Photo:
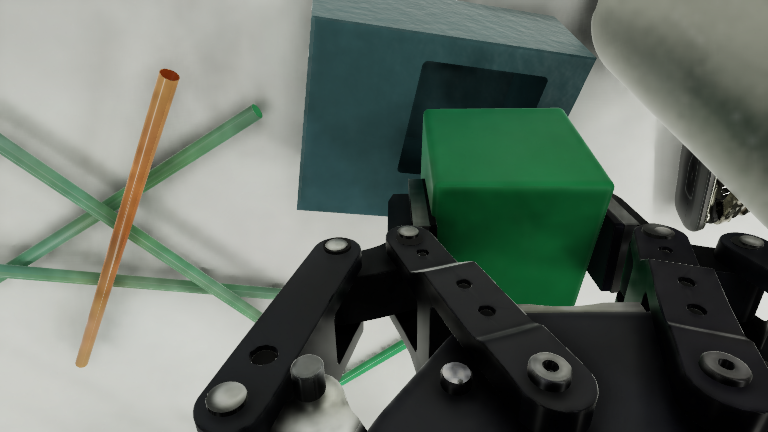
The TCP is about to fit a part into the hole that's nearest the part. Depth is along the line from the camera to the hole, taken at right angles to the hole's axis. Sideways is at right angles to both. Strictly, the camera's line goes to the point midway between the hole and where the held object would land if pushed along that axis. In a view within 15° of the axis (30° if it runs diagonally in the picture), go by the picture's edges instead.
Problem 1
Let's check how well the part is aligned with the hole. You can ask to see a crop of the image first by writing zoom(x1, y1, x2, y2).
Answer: zoom(260, 0, 620, 360)
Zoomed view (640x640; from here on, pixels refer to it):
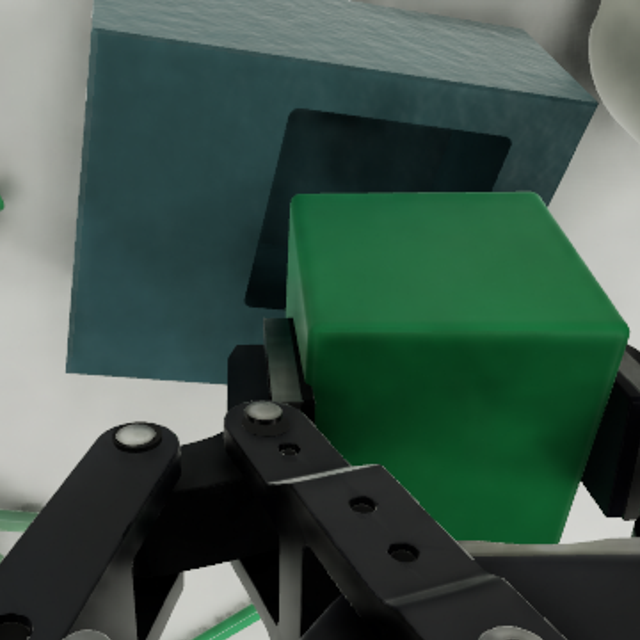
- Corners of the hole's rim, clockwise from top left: (290, 106), (514, 137), (434, 323), (242, 306)
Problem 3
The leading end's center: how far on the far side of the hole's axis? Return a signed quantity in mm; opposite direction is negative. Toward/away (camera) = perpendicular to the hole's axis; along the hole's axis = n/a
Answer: 5.7
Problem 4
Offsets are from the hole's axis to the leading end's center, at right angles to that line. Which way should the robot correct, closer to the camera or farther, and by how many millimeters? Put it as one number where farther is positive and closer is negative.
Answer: -5.7 mm
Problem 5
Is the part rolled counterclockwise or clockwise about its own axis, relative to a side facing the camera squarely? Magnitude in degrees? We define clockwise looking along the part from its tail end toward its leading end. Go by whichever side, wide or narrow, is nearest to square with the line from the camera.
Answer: Clockwise, 21 degrees
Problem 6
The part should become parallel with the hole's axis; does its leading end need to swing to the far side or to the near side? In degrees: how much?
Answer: Near side, 7 degrees
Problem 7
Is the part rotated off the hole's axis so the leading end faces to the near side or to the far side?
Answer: Far side
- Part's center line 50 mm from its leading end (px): (447, 453)
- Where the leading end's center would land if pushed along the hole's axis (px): (377, 245)
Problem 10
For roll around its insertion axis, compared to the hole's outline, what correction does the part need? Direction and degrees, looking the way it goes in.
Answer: Clockwise 11°
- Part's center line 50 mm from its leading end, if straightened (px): (472, 468)
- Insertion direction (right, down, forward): [-0.09, -0.66, 0.74]
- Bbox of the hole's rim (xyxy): [242, 106, 514, 323]
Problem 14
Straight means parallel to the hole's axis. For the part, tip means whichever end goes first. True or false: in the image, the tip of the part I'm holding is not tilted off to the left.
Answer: True
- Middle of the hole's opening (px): (370, 227)
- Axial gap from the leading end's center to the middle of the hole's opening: 20.6 mm
